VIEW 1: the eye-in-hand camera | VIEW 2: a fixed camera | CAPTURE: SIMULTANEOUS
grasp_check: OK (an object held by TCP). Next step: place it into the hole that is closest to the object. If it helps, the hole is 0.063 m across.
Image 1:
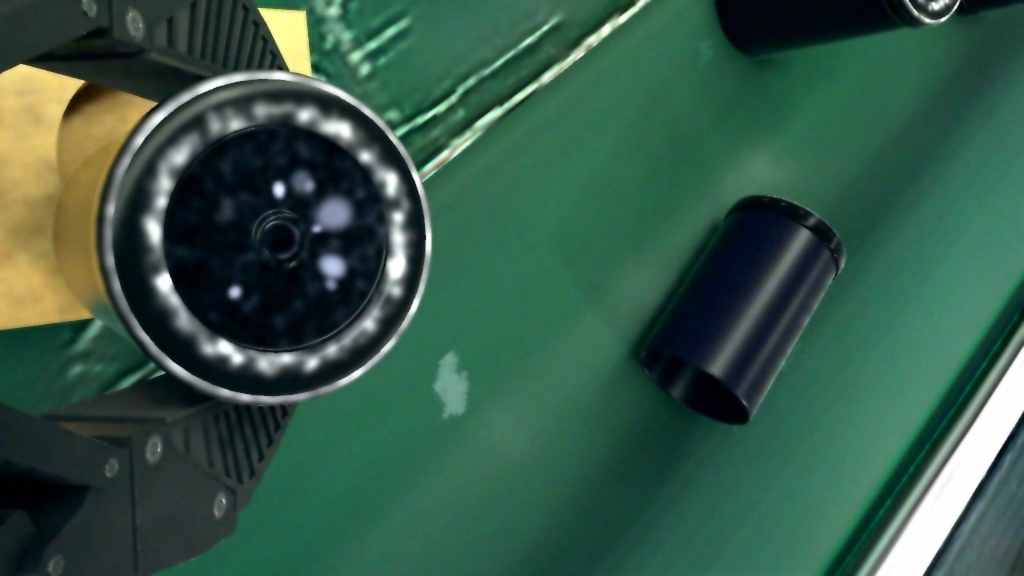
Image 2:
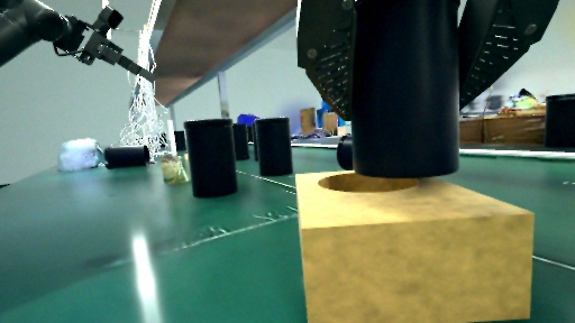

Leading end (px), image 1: (173, 236)
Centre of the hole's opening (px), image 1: (178, 160)
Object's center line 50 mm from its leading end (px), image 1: (218, 238)
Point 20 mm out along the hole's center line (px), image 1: (193, 155)
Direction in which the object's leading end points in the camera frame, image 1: [-0.57, -0.06, 0.82]
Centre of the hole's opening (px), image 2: (366, 180)
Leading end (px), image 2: (403, 169)
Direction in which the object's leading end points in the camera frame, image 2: [0.08, 0.99, 0.11]
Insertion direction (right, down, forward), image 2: [0.07, 0.99, 0.13]
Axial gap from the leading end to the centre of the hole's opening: 6.9 mm
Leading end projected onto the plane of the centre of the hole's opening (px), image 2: (403, 179)
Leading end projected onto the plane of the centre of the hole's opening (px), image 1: (168, 236)

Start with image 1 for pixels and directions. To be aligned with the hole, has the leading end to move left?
No

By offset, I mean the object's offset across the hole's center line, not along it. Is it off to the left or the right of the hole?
left

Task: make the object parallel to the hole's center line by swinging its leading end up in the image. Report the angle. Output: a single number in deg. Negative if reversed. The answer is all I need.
1

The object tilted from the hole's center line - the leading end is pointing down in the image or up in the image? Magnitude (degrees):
Down, 1 degree

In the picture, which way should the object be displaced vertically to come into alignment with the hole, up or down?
Up

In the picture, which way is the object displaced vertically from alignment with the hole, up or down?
Down

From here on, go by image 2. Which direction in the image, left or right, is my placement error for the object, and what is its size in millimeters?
Right, 22.7 mm

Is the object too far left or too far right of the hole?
right

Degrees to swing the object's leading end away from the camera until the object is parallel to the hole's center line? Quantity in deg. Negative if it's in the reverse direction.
1

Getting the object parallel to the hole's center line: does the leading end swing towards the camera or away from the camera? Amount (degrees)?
Away, 1 degree
